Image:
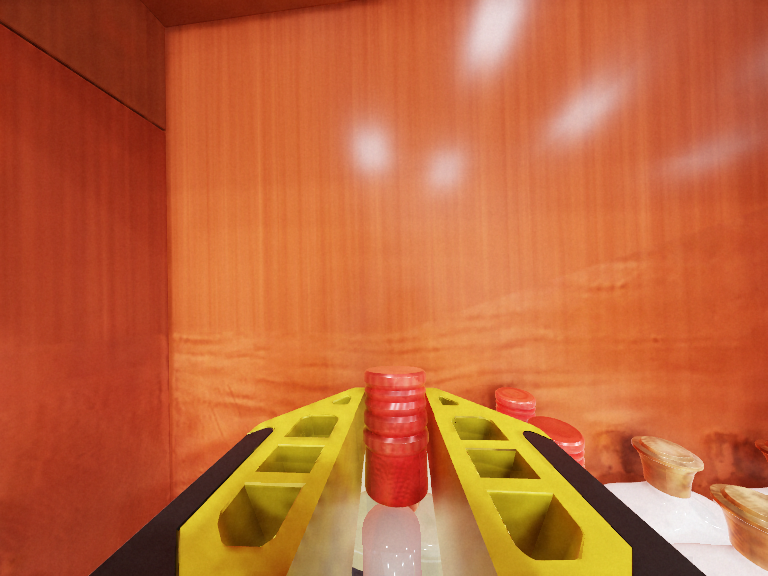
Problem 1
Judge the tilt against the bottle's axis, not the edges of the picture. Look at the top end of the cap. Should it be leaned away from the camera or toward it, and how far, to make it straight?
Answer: Toward the camera, 12 degrees

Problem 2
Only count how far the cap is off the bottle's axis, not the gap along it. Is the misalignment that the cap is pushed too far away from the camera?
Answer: Yes

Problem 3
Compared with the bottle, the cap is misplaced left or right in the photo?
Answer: Right

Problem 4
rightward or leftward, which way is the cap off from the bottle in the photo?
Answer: rightward
